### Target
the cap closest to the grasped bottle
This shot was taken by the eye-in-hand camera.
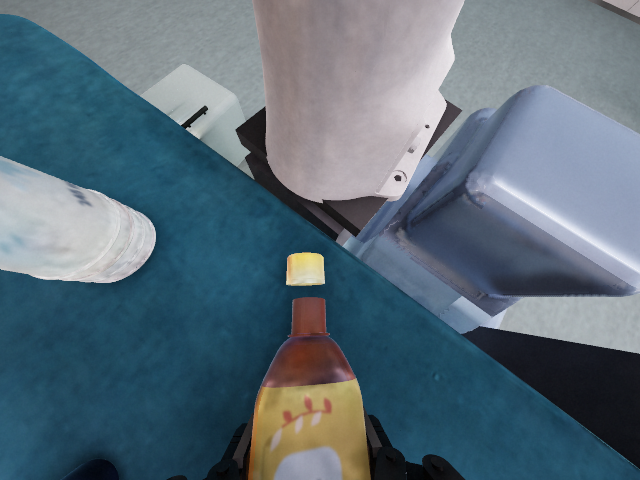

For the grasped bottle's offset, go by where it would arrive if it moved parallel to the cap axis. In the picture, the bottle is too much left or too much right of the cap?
Too much right
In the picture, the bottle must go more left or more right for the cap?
More left
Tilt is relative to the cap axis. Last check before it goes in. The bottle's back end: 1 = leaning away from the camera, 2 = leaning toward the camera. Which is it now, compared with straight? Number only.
2
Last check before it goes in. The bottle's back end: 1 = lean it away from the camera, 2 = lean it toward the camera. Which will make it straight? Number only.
1
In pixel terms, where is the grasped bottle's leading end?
[308, 300]
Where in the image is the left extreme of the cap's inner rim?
[289, 284]
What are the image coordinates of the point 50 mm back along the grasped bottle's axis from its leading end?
[310, 378]
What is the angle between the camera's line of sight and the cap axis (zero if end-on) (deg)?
87°
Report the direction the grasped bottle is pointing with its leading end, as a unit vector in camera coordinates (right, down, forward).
[-0.04, -0.89, 0.45]
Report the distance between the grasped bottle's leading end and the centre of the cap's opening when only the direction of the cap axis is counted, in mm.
12 mm
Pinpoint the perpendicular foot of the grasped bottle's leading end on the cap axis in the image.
[306, 300]
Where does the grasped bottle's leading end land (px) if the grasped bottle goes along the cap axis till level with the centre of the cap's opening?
[308, 283]
